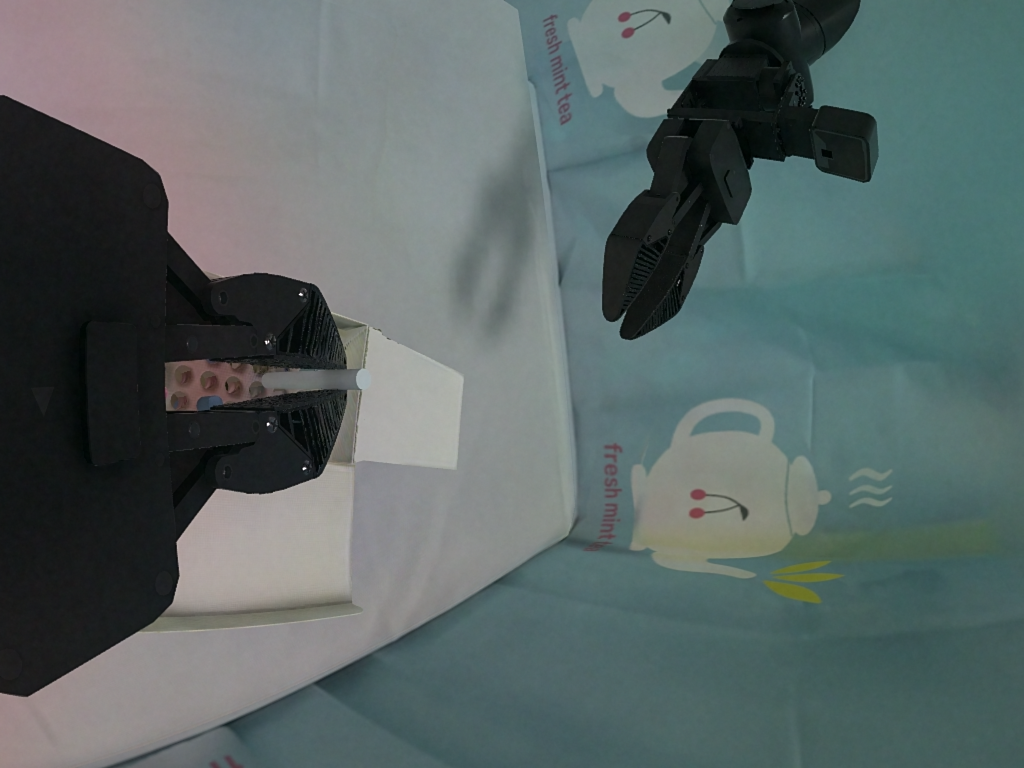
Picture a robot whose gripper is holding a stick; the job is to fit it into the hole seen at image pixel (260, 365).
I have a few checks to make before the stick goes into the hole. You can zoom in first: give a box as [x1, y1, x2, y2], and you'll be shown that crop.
[230, 350, 330, 450]
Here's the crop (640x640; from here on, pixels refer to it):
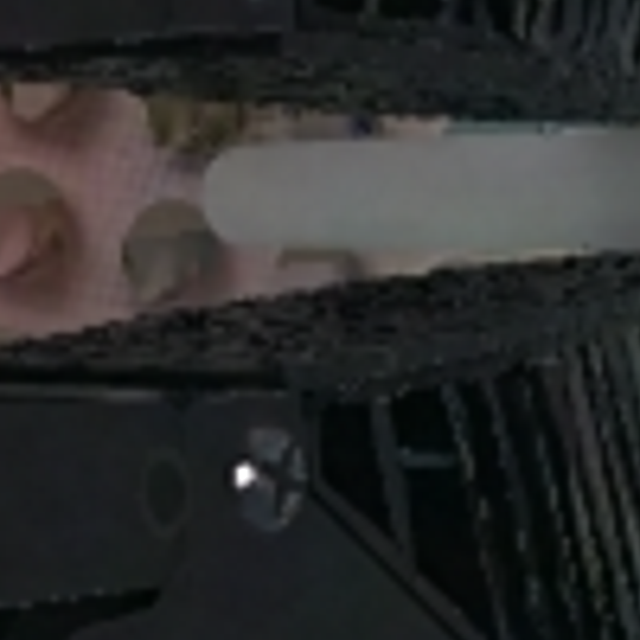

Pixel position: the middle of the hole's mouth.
(194, 101)

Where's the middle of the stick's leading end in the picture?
(239, 195)

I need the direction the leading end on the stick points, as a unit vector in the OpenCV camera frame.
[-0.89, 0.00, 0.46]

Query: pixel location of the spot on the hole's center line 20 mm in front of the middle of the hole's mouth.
(296, 78)

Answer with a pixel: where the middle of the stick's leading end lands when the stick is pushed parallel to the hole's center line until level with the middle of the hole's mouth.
(205, 200)

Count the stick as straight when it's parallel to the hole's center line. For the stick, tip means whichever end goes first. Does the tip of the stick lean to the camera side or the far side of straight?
It leans to the camera side, by 8.5°.

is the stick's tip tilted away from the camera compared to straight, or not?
no

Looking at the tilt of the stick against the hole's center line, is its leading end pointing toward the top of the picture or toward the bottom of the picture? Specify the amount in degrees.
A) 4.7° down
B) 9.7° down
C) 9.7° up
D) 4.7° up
D

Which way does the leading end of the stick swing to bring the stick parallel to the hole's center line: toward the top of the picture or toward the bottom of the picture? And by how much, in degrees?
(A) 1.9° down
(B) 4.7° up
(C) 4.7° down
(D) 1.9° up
C

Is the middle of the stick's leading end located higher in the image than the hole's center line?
No

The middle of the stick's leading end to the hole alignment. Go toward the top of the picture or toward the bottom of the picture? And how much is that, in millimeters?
7.9 mm up
